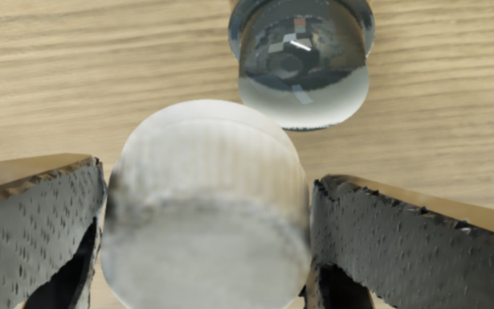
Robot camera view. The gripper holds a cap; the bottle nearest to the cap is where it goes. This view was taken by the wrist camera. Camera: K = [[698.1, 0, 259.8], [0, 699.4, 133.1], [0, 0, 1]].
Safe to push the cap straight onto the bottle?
No. Swing the cap's back end 2 degrees to the left and 9 degrees away from the viewer, pivoting on its leading end. Move the cap 15.6 mm to the right and 1.0 mm away from the viewer. Then guide it straight on.

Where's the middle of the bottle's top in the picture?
[303, 86]

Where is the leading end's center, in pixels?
[210, 172]

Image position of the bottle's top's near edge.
[307, 34]

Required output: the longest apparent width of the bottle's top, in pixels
131

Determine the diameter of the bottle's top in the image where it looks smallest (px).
97

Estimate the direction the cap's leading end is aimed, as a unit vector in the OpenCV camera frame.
[-0.03, -0.60, 0.80]

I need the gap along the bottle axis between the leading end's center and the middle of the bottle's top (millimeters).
22.0

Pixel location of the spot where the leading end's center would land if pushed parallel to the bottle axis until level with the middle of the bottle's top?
[218, 80]
